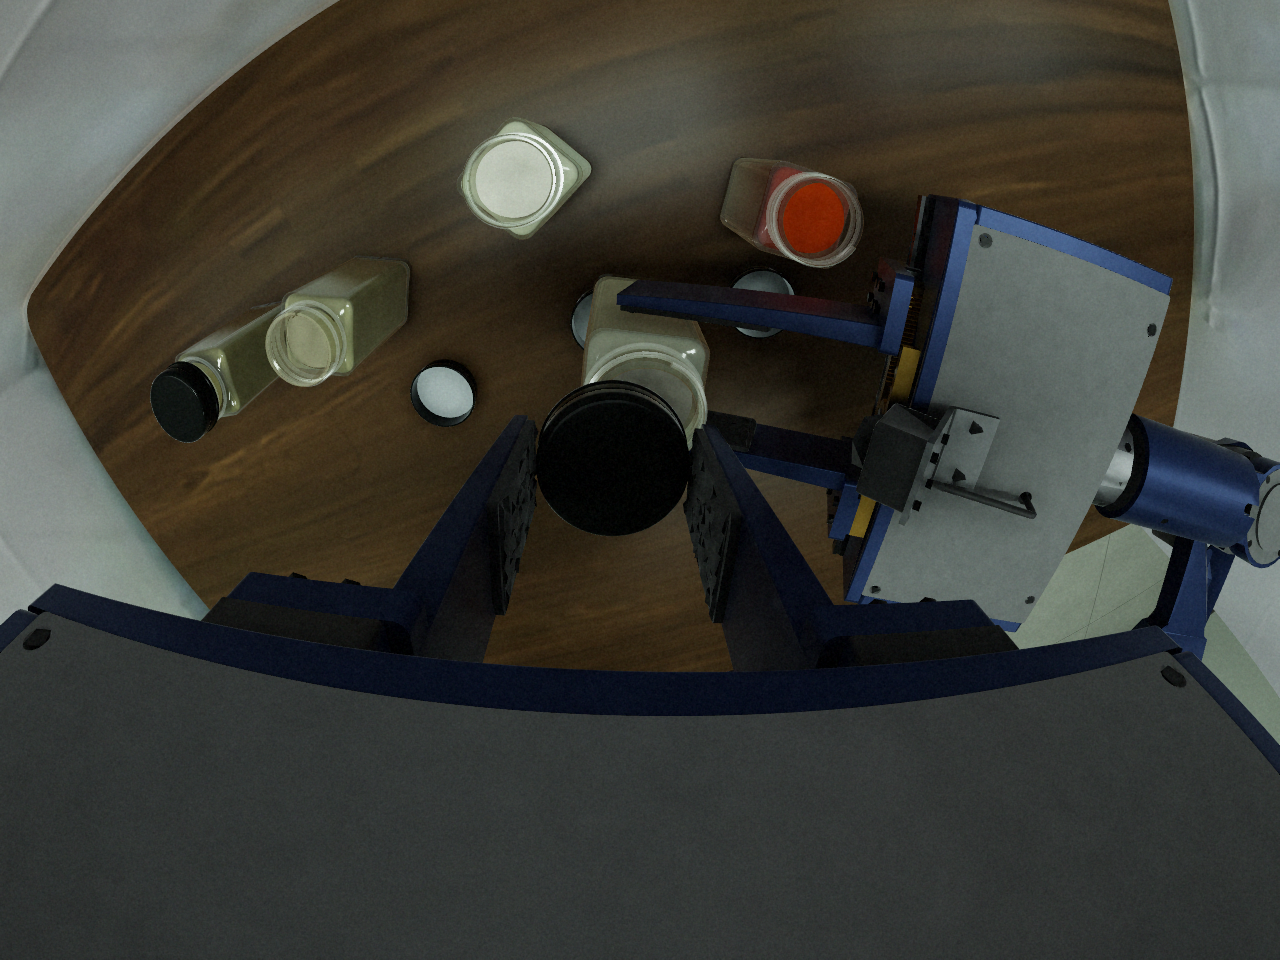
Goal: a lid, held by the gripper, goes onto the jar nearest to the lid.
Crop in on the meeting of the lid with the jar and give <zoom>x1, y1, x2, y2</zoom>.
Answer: <zoom>480, 270, 760, 550</zoom>
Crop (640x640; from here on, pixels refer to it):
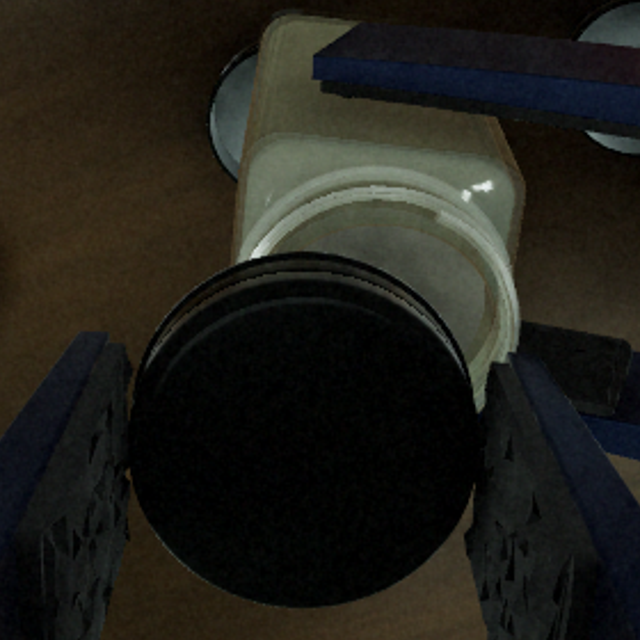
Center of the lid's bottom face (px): (303, 417)
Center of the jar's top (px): (377, 341)
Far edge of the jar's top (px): (381, 459)
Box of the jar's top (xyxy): [238, 211, 515, 458]
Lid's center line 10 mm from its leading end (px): (303, 447)
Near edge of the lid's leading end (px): (292, 250)
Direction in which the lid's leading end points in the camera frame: [-0.05, -0.39, 0.92]
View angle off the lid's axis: 20°
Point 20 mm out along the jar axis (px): (386, 421)
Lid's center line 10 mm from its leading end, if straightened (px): (302, 461)
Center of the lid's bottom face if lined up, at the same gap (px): (383, 390)
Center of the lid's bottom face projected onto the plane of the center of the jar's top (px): (303, 367)

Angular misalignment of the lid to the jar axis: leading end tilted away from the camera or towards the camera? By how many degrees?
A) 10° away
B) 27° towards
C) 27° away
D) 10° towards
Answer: A

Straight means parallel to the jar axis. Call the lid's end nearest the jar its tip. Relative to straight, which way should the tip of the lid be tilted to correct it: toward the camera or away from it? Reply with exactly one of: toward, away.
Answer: toward

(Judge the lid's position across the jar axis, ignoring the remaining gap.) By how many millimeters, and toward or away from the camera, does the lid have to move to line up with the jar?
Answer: 3 mm toward the camera.

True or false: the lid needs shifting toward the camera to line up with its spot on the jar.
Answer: True

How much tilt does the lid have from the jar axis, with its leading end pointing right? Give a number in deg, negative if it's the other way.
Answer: -1

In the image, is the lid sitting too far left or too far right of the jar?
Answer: Left

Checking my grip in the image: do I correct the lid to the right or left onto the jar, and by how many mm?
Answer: Right, 10 mm
